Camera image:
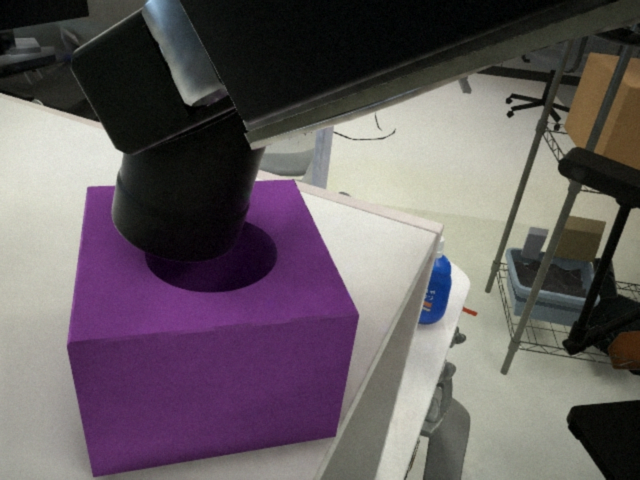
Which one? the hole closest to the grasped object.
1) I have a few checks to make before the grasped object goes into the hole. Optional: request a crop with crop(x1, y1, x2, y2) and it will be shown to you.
crop(0, 50, 390, 440)
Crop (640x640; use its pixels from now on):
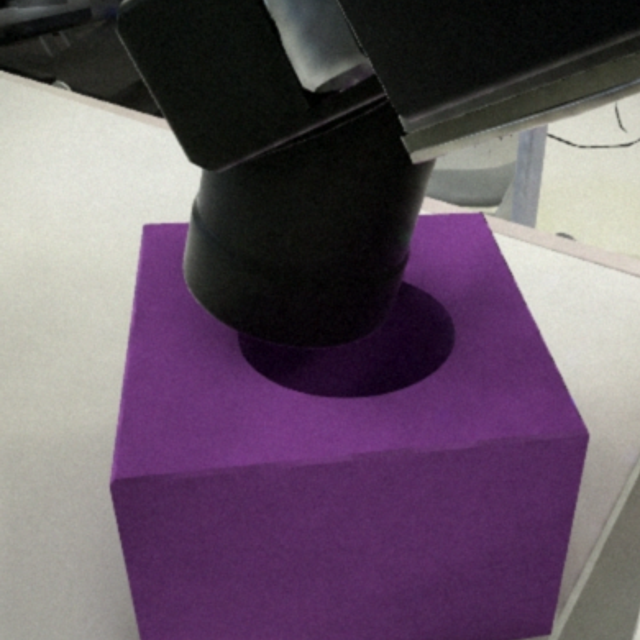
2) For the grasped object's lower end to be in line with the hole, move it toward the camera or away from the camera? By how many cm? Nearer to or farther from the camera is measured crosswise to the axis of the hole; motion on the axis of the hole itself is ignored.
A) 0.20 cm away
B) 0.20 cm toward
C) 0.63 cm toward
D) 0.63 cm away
C
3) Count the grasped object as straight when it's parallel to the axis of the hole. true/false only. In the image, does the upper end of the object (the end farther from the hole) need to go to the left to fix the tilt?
true
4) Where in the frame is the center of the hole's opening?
(349, 329)
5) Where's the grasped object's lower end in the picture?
(289, 290)
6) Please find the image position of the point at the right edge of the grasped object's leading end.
(389, 306)
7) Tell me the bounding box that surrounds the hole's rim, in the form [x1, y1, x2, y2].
[237, 272, 455, 397]
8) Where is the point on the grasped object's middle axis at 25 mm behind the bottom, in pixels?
(324, 146)
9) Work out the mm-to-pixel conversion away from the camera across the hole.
3.8
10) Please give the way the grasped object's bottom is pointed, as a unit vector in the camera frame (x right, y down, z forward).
[-0.33, 0.80, 0.51]
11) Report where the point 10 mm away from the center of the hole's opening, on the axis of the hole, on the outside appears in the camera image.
(349, 274)
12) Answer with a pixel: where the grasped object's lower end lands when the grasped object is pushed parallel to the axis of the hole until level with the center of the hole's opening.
(290, 307)
